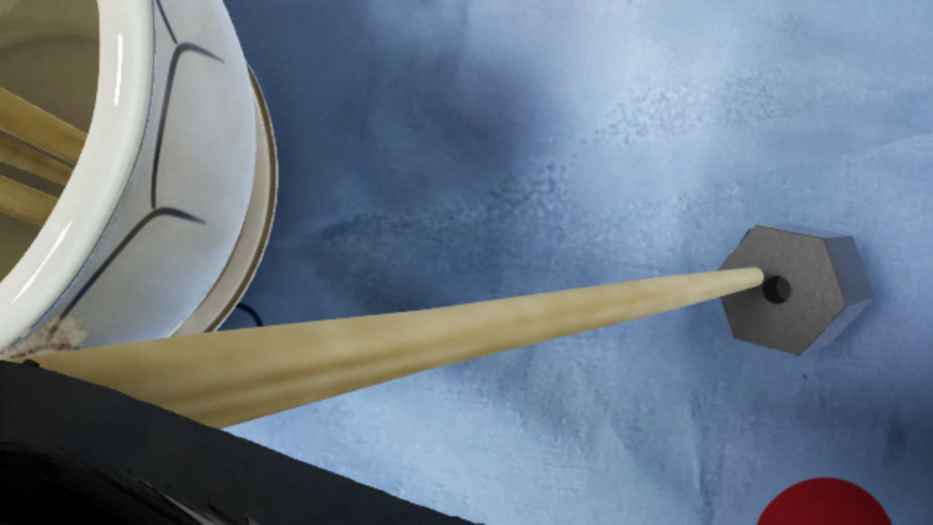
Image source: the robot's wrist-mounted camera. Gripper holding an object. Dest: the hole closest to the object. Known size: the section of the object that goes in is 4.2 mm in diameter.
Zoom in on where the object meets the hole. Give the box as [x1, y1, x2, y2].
[680, 180, 830, 330]
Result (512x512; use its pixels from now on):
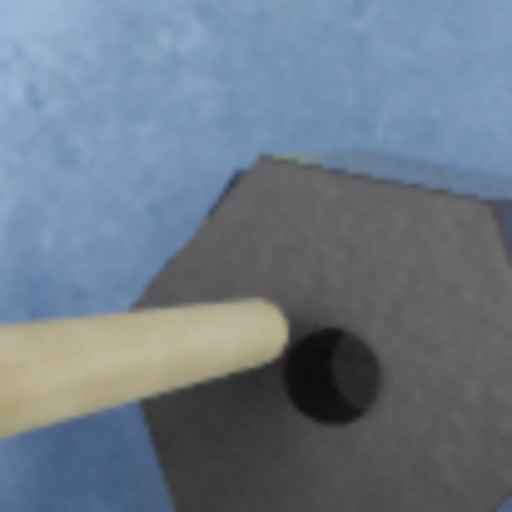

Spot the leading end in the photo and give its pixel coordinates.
[262, 330]

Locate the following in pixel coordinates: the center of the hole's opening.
[332, 376]

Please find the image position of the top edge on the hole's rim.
[322, 328]

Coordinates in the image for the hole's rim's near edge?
[380, 368]

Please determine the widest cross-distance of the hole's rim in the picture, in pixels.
98 px

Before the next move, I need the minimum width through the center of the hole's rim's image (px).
95 px

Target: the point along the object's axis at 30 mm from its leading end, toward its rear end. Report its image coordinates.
[95, 362]

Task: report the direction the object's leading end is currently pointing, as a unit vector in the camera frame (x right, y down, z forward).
[0.54, -0.05, 0.84]

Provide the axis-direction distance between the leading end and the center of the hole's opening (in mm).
21 mm

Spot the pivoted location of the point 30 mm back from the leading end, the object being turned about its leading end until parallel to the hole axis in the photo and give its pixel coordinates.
[77, 360]

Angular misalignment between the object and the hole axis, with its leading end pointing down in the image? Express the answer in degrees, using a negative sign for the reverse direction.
-1

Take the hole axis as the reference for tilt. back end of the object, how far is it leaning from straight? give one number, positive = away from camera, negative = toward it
-2°

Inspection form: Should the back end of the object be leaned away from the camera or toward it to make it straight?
The back end should be leaned 2° away from the camera.

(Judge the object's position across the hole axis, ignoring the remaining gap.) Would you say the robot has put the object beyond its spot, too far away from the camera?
No

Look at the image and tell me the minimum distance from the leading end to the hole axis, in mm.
5 mm
